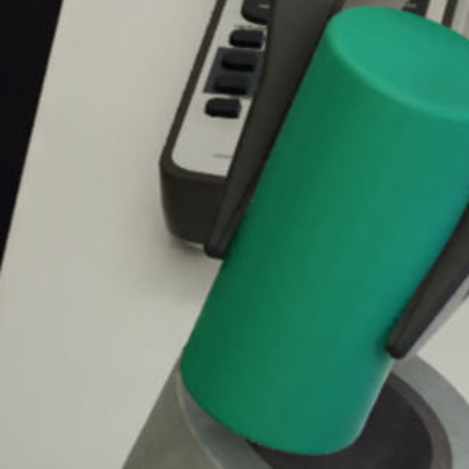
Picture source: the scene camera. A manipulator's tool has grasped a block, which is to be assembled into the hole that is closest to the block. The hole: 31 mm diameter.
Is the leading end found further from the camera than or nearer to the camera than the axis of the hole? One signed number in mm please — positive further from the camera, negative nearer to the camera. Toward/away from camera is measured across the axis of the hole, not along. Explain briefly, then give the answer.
Leading end at (269, 397), hole at (340, 424)
Gap along the axis ≈ 10.9 mm
Pushed straight in, it lands at (242, 449)
Its miss has a component of 68.6 px nearer to the camera
Scale that way ≈ 3.98 px/mm
Offset = 68.6 / 3.98 = 17.2 mm
=> -17.2
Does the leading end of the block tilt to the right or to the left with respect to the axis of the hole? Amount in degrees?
3 degrees right
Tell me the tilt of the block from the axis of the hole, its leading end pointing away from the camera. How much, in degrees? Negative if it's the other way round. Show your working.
If it were straight, the block would be seen about 53° from end-on
It's seen about 60° from end-on
Its tail end leans 60 - 53 = 7° further from the camera, so its leading end points nearer to the camera
=> -7
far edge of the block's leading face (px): (293, 355)
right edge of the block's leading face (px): (357, 439)
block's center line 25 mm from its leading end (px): (329, 262)
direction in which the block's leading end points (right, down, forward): [-0.38, 0.82, 0.42]
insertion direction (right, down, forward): [-0.41, 0.75, 0.52]
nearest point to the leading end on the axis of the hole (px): (368, 373)
